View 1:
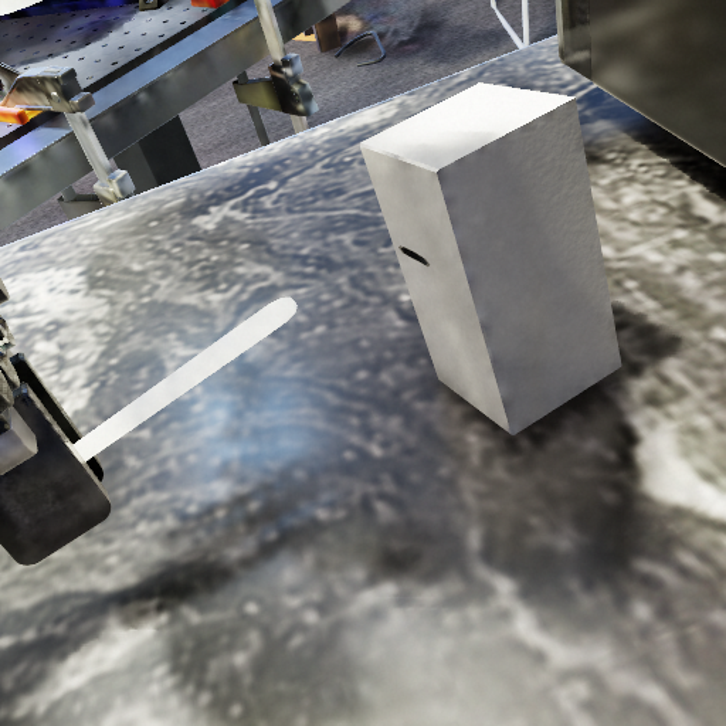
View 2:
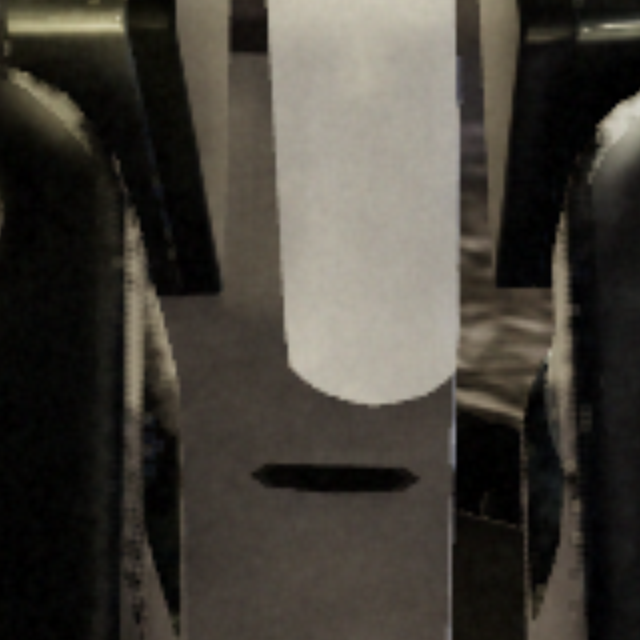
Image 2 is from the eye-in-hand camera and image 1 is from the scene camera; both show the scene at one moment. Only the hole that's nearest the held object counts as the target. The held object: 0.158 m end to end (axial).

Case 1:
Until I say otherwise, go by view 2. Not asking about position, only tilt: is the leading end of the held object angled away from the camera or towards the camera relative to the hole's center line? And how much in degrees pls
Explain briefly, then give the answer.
If it were straight, the held object would be seen about 19° from end-on
It's seen about 27° from end-on
Its tail end leans 27 - 19 = 8° away from the camera, so its leading end points towards the camera
Answer: 8° towards

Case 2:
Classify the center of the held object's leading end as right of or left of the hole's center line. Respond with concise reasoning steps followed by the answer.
Leading end at [375, 396], hole at [334, 479]
Gap along the axis ≈ 31.4 mm
Pushed straight in, it lands at [387, 505]
Its miss has a component of 48.0 px right
Scale that way ≈ 10.74 px/mm
Offset = 48.0 / 10.74 = 4.5 mm
Answer: Right

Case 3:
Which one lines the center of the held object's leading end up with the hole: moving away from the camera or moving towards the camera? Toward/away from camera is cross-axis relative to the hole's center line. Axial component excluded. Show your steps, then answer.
View 2: leading end at [375, 396], hole at [334, 479]
View 1: leading end at [293, 300], hole at [413, 255]
Let g be the gap along the axis, d the offset away from view 2's camera, and s the offset to the right in view 2
s ≈ 4.5 mm
In view 2 it looks 5.7 mm out along the axis: 0.28 g + 0.96 d - 0.04 s = 5.7
In view 1 it looks 30.6 mm out along the axis: 0.94 g + 0.1 d + 0.33 s = 30.6
Solving: g = 31.3 mm, d = -3.0 mm
Answer: Away
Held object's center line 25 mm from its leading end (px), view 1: [208, 362]
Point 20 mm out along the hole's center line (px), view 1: [344, 293]
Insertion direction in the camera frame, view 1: [0.84, -0.49, 0.23]
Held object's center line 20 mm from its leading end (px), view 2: [364, 266]
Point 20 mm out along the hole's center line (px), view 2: [321, 412]
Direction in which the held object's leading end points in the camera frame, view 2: [0.06, 0.52, 0.85]
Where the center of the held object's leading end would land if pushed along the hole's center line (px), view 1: [401, 241]
